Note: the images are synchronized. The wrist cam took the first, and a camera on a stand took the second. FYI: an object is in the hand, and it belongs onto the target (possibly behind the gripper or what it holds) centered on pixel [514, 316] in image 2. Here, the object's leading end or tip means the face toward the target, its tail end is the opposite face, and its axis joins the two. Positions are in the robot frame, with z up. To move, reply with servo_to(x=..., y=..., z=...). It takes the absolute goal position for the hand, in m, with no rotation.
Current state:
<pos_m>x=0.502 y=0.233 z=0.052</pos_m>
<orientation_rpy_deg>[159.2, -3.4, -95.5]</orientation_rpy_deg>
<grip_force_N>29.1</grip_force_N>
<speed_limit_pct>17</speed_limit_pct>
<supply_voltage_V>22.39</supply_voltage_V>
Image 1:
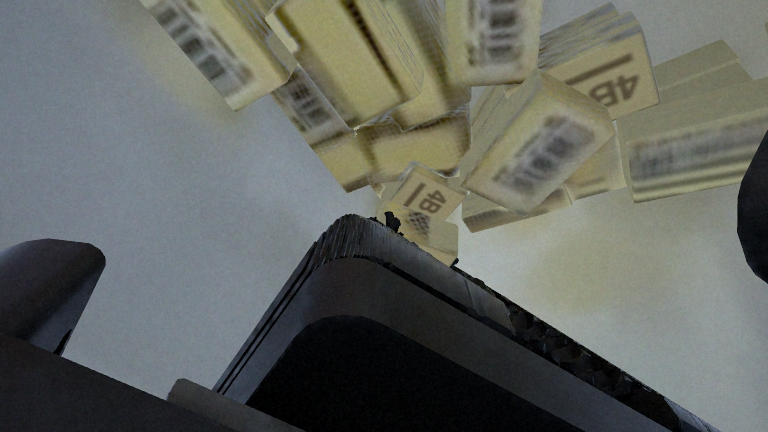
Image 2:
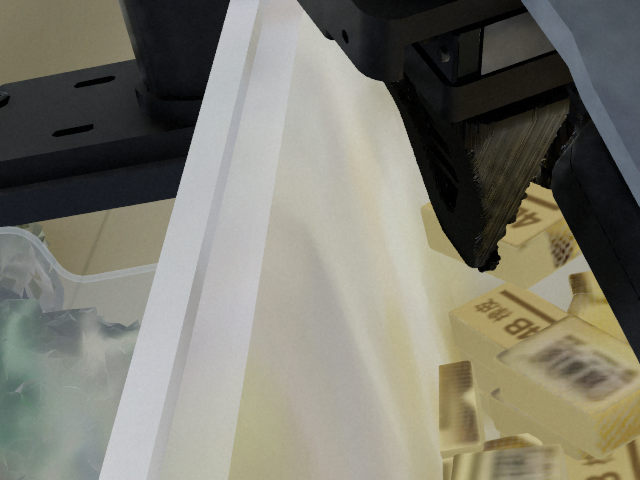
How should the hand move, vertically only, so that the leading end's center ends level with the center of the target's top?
servo_to(x=0.502, y=0.233, z=0.036)

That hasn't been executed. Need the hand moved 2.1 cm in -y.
servo_to(x=0.502, y=0.212, z=0.052)
